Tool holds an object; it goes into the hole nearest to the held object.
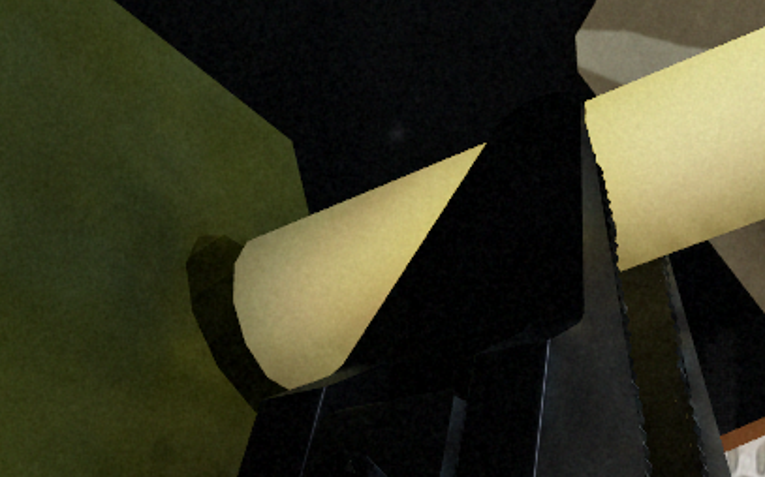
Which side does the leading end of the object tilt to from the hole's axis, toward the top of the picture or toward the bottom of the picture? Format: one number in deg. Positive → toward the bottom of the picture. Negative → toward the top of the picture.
-9

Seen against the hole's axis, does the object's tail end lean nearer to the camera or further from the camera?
nearer

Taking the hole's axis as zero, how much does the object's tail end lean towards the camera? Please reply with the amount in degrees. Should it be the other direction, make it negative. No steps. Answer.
6
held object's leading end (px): (279, 312)
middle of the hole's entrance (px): (256, 327)
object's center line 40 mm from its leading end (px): (691, 152)
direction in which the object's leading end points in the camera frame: [-0.87, 0.41, 0.29]
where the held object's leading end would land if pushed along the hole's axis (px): (254, 328)
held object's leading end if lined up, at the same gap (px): (281, 312)
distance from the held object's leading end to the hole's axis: 0 mm
